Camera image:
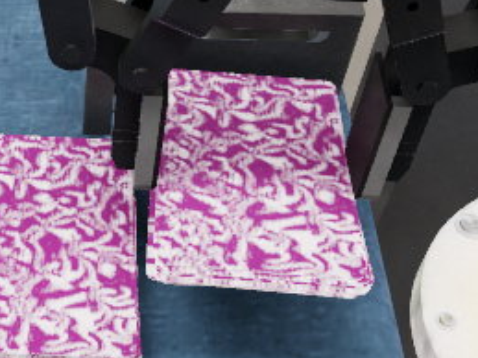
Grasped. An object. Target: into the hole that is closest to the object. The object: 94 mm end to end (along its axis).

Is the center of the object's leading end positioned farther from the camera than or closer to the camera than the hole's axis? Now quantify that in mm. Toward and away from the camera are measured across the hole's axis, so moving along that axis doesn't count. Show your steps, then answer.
Leading end at x=239, y=76, hole at x=223, y=32
Gap along the axis ≈ 9.0 mm
Pushed straight in, it lands at x=237, y=57
Its miss has a component of 26.7 px farther from the camera
Scale that way ≈ 2.36 px/mm
Offset = 26.7 / 2.36 = 11.3 mm
Answer: farther, 11.3 mm
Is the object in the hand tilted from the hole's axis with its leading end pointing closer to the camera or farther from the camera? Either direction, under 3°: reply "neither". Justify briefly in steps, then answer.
If it were straight, the object would be seen about 43° from end-on
It's seen about 37° from end-on
Its rear end leans 43 - 37 = 6° closer to the camera, so its leading end points farther from the camera
Answer: farther
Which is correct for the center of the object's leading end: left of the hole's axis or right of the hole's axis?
right
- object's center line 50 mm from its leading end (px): x=252, y=181
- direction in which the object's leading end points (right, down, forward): [0.04, -0.75, 0.66]
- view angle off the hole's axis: 41°
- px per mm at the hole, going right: 3.2
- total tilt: 7°
